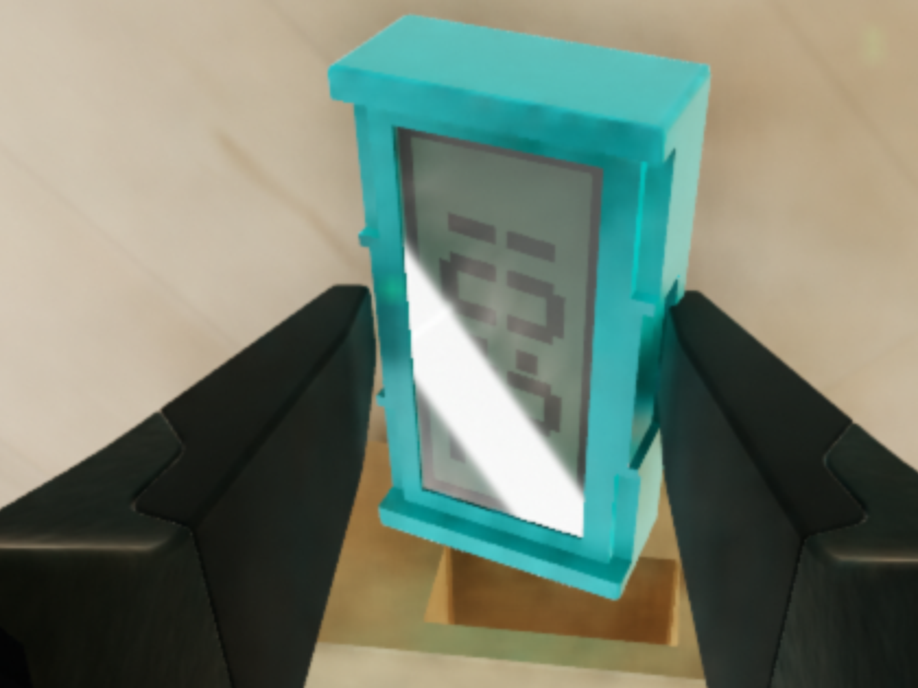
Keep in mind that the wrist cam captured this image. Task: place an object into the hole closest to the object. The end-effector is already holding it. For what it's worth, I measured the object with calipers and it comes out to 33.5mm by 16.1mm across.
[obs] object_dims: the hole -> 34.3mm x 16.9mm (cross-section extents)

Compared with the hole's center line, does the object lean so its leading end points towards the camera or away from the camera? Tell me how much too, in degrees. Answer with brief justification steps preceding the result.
If it were straight, the object would be seen about 50° from end-on
It's seen about 44° from end-on
Its back end leans 50 - 44 = 6° towards the camera, so its leading end points away from the camera
=> Away, 6 deg
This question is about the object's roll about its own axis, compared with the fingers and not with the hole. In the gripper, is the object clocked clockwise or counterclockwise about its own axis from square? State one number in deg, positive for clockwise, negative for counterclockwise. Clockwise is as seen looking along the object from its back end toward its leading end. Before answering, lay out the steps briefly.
Across its leading end, its midline runs from (408, 486) to (639, 558)
Square in the fingers, that would run from (394, 518) to (645, 523)
So it's rolled about 22° clockwise
=> 22
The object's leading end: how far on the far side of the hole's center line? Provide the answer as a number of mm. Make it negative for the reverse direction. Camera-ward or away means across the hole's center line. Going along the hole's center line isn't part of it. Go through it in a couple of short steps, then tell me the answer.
Leading end at (520, 520), hole at (555, 589)
Gap along the axis ≈ 12.8 mm
Pushed straight in, it lands at (519, 591)
Its miss has a component of 2.1 px towards the camera
Scale that way ≈ 5.02 px/mm
Offset = 2.1 / 5.02 = 0.4 mm
=> -0.4
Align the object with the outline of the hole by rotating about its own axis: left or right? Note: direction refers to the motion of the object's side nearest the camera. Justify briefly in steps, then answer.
Across its leading end, its midline runs from (408, 486) to (639, 558)
Matched to the hole, that would run from (396, 509) to (646, 533)
So it's rolled about 16° left
=> Right
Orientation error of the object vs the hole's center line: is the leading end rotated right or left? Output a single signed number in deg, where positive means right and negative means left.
0
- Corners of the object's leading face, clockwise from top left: (434, 449), (658, 516), (619, 603), (379, 525)
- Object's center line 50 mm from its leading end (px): (521, 180)
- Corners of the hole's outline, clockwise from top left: (446, 539), (679, 560), (678, 646), (422, 621)
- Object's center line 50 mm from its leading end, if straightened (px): (521, 159)
